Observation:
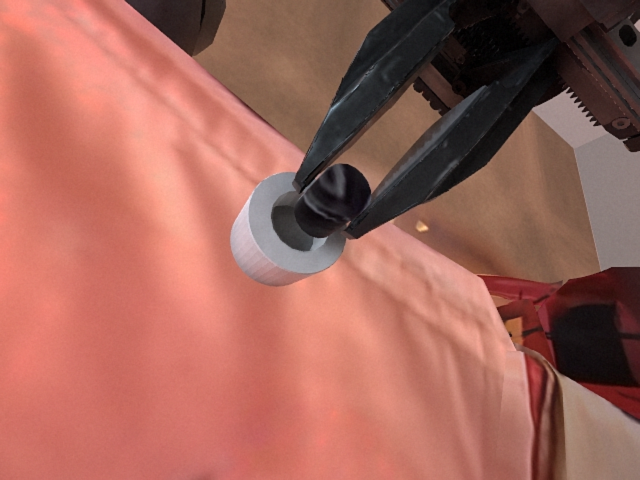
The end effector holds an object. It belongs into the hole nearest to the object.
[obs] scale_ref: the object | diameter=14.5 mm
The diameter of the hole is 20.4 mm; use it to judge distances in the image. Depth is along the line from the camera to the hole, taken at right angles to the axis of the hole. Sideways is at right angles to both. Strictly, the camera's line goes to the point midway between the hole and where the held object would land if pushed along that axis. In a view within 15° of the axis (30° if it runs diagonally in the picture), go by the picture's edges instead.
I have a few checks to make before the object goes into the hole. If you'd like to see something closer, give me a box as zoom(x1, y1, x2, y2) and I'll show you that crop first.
zoom(240, 160, 390, 310)
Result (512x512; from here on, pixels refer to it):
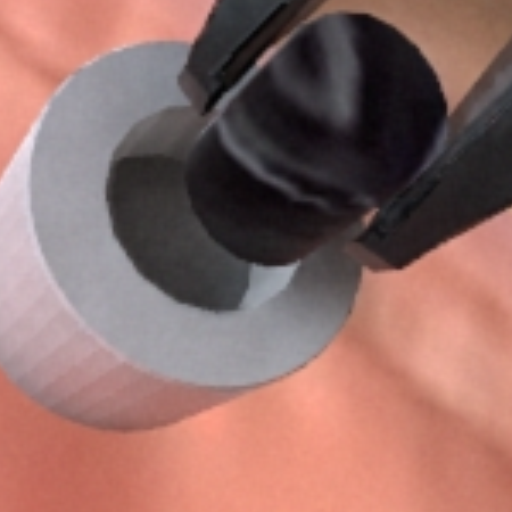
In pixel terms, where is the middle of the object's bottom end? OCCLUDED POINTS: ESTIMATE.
(259, 190)
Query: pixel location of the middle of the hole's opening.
(211, 205)
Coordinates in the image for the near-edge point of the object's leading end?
(207, 234)
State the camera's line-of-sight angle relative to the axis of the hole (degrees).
33°
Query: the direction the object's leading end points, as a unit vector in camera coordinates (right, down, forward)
[-0.48, 0.34, 0.81]
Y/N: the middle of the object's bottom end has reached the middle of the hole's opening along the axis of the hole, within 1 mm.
No
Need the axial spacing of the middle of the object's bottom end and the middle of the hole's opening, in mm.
5.5 mm
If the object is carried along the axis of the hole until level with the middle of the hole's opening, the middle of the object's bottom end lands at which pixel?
(233, 211)
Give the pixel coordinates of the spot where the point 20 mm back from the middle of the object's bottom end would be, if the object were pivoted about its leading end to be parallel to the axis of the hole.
(385, 91)
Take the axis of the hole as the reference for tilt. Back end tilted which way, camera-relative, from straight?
Away from the camera.
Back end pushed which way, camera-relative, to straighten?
Toward the camera.
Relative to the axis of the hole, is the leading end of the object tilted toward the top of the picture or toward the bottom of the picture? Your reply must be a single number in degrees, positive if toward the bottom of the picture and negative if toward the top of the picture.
1
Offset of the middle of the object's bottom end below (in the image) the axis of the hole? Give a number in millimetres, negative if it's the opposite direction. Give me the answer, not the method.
1.7
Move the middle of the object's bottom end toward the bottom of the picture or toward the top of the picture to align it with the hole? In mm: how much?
Up, 1.7 mm
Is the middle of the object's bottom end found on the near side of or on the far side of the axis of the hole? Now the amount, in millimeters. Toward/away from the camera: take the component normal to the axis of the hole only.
Far side, 1.5 mm
